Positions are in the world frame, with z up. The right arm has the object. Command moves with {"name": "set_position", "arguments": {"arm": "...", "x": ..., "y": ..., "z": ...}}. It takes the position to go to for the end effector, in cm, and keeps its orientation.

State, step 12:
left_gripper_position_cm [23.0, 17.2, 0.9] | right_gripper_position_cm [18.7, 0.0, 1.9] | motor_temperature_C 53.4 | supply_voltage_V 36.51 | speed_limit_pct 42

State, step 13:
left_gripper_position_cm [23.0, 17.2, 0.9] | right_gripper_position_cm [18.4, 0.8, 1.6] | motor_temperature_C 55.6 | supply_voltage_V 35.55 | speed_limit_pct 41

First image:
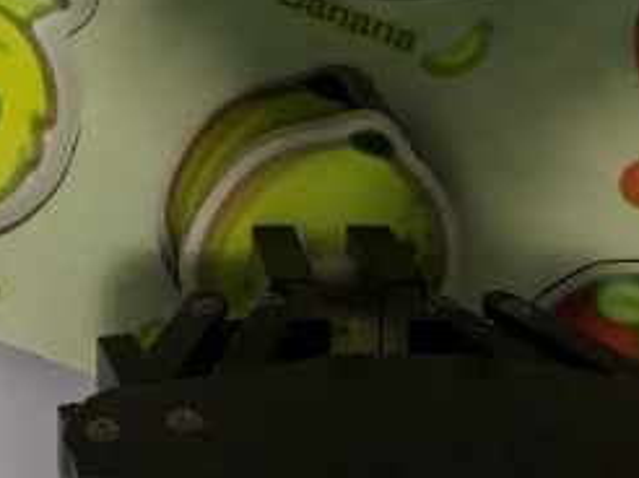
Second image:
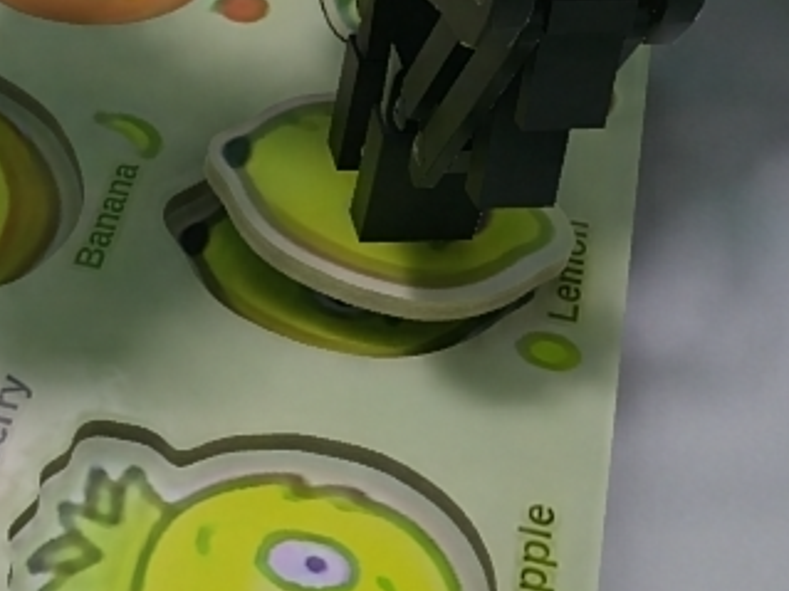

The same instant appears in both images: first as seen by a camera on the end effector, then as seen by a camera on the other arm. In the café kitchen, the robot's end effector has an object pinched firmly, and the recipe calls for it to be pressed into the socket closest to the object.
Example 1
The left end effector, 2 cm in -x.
{"name": "set_position", "arguments": {"arm": "left", "x": 21.0, "y": 17.2, "z": 0.9}}
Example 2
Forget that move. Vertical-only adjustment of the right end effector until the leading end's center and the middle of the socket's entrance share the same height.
{"name": "set_position", "arguments": {"arm": "right", "x": 18.4, "y": 0.8, "z": 1.2}}
